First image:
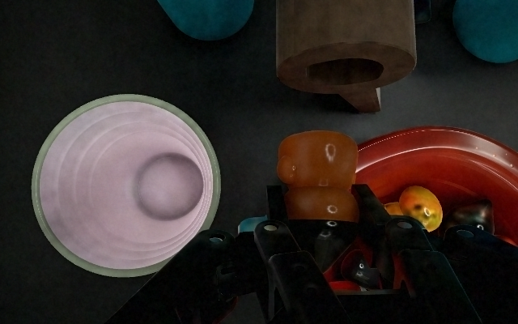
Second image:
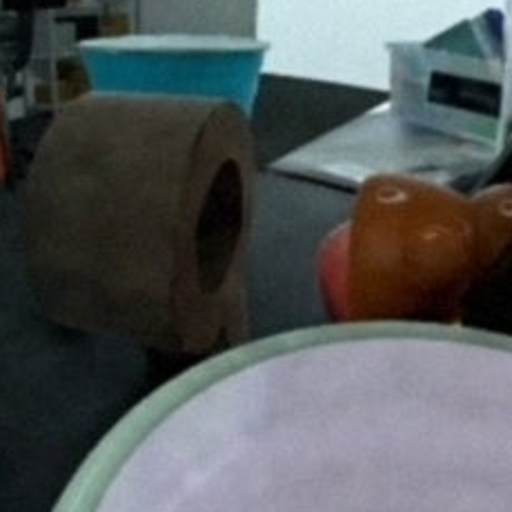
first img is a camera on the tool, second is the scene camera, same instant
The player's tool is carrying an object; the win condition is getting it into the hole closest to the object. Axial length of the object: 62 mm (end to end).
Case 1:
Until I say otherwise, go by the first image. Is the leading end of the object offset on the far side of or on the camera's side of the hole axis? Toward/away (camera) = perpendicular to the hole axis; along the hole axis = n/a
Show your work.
The first image: leading end at (316, 137), hole at (343, 73)
The second image: leading end at (350, 253), hole at (221, 228)
Let g be the gap along the axis, d the offset away from the first image's camera, and s the offset to the right in the first image
s ≈ -13.8 mm
In the first image it looks 28.9 mm out along the axis: 0.94 g + 0.35 d + 0.01 s = 28.9
In the second image it looks 0.7 mm across the axis (down is positive): 0.8 d - 0.6 s = 0.7
Solving: g = 34.4 mm, d = -9.5 mm
Final answer: Camera's side
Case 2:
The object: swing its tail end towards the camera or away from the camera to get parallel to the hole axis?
Away
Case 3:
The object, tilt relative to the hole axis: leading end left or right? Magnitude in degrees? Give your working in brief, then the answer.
Leading end at (316, 137)
50 mm back along its center line: (318, 246)
If it were straight, that would be at (317, 245)
The difference has a component of 1.4 px right
At about 2.26 px/mm, that's 1.4 / 2.26 = 0.6 mm
Its tail end leans asin(0.6 / 50) = 1° that way, so its leading end points left
Final answer: 1° left
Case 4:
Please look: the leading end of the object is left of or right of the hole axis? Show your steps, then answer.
Leading end at (316, 137), hole at (343, 73)
Gap along the axis ≈ 34.6 mm
Pushed straight in, it lands at (314, 67)
Its miss has a component of 28.4 px left
Scale that way ≈ 2.06 px/mm
Offset = 28.4 / 2.06 = 13.8 mm
Final answer: Left
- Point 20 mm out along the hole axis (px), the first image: (344, 111)
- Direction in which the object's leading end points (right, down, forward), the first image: [0.02, -0.97, 0.25]
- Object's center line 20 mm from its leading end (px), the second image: (440, 259)
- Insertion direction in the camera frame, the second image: [-0.95, -0.18, 0.25]
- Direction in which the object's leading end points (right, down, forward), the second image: [-0.94, -0.07, 0.33]
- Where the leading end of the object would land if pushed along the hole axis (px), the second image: (202, 228)
